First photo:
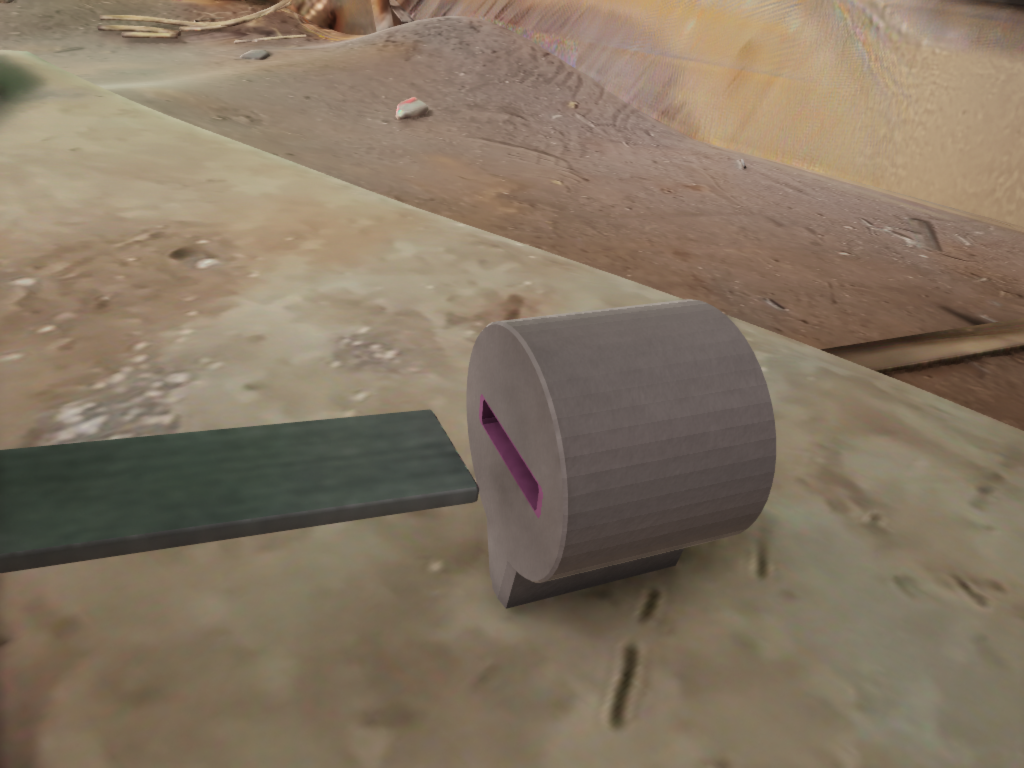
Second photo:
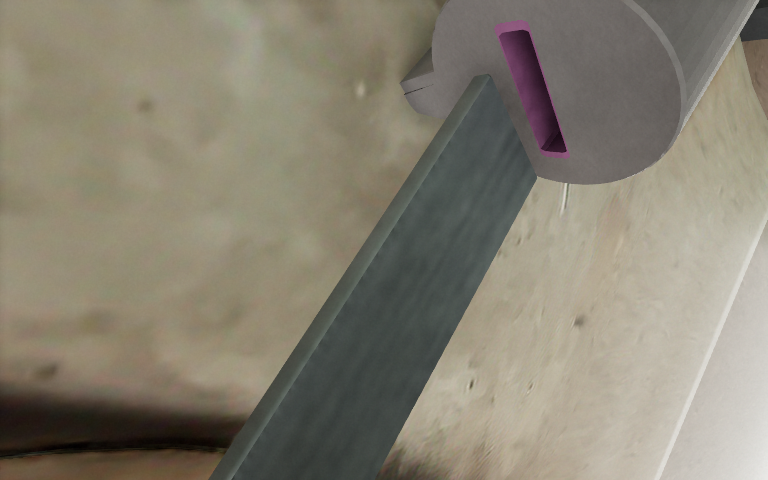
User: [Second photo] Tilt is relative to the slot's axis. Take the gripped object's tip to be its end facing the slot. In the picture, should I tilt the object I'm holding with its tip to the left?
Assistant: No
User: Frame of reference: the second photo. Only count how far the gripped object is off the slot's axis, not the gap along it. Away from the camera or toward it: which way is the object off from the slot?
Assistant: toward
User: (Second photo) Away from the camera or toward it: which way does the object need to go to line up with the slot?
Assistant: away
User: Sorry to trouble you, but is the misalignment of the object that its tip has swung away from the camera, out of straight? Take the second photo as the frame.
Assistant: Yes
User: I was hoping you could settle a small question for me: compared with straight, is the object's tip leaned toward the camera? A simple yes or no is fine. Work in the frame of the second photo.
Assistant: No
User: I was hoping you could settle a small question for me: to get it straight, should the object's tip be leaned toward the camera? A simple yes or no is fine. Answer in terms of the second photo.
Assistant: Yes
